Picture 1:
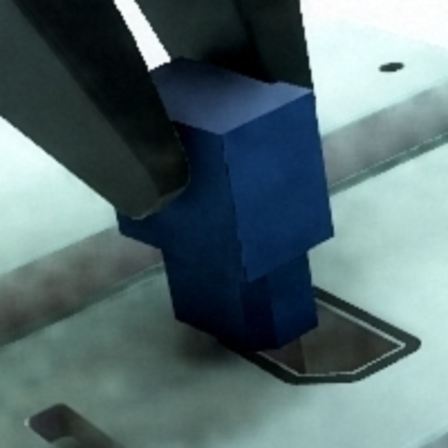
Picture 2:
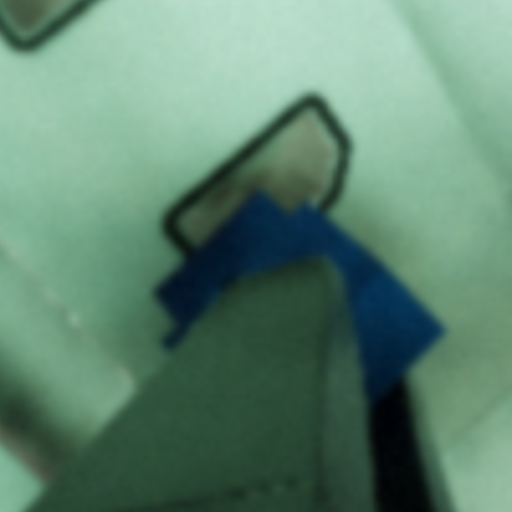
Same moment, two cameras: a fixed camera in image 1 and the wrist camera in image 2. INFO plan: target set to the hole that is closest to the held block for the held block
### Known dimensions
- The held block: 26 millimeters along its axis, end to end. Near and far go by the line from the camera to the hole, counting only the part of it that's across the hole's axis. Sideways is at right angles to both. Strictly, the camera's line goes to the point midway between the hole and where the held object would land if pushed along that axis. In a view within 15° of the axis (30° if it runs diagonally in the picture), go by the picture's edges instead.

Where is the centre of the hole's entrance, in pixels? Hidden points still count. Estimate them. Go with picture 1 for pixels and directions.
[306, 334]
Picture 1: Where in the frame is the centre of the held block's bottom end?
[240, 319]
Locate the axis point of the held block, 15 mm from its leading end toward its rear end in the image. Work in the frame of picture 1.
[217, 193]
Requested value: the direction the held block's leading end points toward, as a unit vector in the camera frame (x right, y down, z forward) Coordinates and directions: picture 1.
[0.15, 0.88, 0.45]
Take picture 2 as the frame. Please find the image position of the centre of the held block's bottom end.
[225, 259]
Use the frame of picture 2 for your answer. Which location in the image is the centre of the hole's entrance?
[267, 196]
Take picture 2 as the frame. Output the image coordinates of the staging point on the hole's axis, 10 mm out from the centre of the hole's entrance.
[310, 233]
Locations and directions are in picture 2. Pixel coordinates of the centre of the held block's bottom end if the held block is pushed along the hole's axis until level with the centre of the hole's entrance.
[225, 259]
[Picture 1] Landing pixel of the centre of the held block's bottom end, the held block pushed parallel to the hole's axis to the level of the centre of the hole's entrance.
[240, 321]
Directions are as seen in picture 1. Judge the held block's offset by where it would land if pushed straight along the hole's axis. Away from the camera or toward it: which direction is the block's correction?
Toward the camera.
